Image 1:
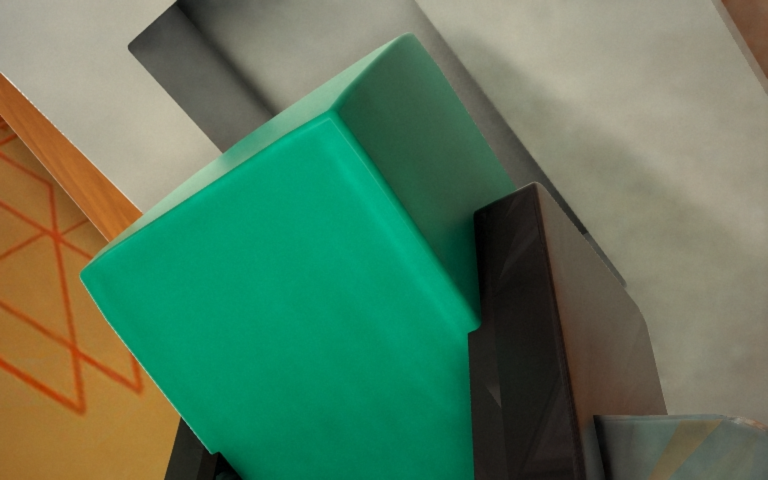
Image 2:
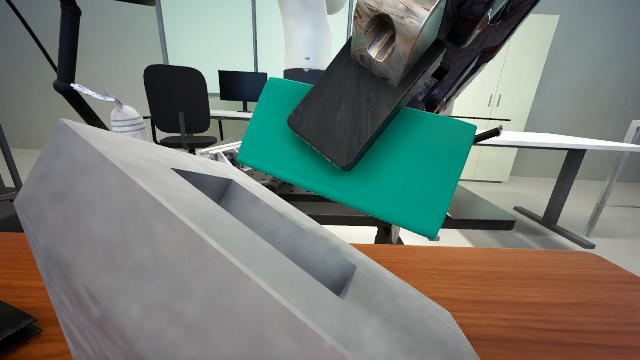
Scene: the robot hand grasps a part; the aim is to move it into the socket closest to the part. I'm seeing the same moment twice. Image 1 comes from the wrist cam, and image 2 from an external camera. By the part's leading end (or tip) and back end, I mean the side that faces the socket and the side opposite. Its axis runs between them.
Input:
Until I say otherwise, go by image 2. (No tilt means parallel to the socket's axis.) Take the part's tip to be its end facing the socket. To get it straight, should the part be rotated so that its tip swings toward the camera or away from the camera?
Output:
Away from the camera

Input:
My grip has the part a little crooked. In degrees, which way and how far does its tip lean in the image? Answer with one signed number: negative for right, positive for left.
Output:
-10°

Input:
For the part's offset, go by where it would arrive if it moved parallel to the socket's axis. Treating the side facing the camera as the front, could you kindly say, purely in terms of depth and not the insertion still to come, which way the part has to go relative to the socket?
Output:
Toward the back

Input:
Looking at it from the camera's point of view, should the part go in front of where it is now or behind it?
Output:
behind

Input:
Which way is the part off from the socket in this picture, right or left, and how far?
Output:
Right, 13.2 mm

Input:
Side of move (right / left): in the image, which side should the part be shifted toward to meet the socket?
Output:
Left

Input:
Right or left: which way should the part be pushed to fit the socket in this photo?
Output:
It should be pushed to the left.
